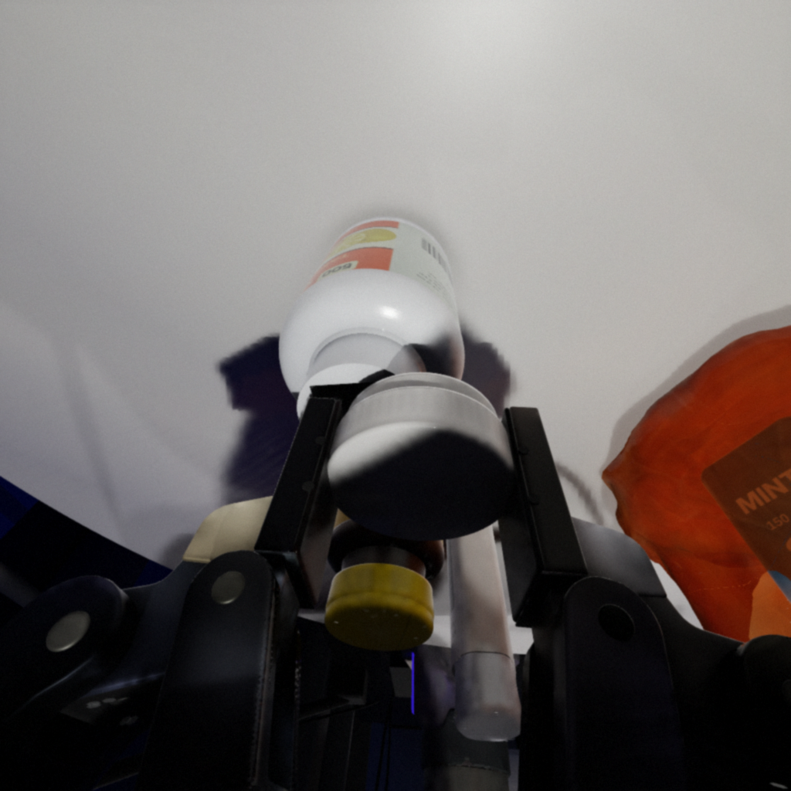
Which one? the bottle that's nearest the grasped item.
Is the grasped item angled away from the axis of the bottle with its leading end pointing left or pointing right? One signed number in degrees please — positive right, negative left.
+1
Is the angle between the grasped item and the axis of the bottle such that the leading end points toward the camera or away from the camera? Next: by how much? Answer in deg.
toward, 3°
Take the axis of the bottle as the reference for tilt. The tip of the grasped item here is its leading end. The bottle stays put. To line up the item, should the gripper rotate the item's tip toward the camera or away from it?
Rotate the tip 3° away from the camera.
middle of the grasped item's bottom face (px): (421, 433)
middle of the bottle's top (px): (360, 417)
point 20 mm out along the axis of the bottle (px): (347, 479)
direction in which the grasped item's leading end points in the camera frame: [0.08, -0.65, 0.76]
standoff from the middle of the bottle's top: 4.8 mm
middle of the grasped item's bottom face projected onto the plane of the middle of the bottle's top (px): (421, 419)
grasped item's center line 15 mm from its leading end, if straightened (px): (420, 482)
